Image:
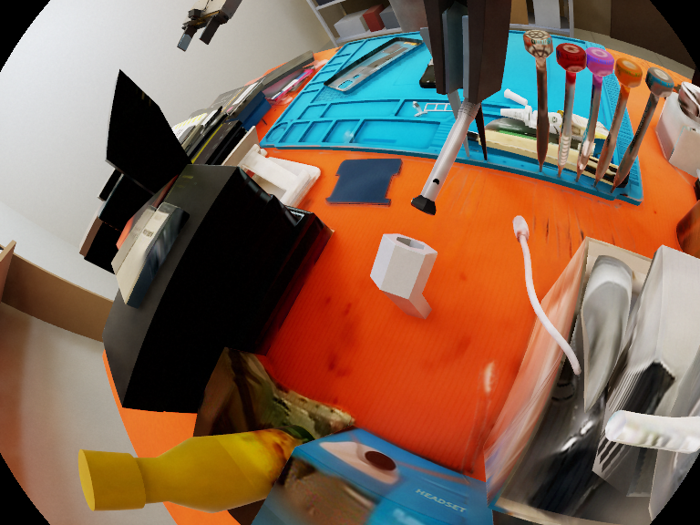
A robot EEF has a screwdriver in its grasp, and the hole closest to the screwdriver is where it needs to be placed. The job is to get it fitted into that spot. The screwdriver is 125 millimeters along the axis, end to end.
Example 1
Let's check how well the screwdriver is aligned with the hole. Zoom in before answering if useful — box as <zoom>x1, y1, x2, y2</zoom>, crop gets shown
<zoom>360, 70, 550, 260</zoom>
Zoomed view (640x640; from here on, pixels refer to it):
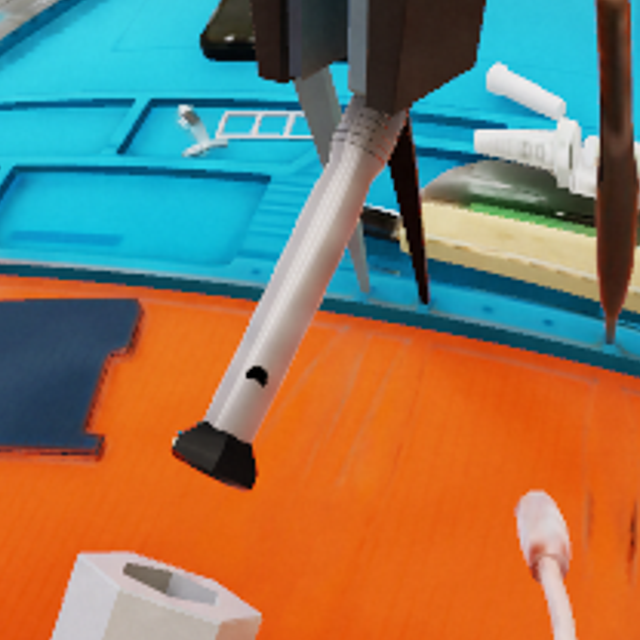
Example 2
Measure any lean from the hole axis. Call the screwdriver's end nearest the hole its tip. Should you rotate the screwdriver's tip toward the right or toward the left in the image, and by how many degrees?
Toward the right, 8°
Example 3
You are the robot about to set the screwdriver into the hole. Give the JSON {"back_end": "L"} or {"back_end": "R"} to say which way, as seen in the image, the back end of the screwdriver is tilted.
{"back_end": "R"}
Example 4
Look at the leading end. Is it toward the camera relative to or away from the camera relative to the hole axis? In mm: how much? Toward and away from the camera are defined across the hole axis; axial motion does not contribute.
Unclear from this view: somewhere between 6.0 mm toward and 4.0 mm away. A closer look or another angle would help.
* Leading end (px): (207, 472)
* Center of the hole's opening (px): (172, 583)
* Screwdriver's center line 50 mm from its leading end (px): (345, 181)
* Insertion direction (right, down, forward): [-0.26, 0.90, 0.34]
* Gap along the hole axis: 18.2 mm
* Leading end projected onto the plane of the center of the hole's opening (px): (170, 582)
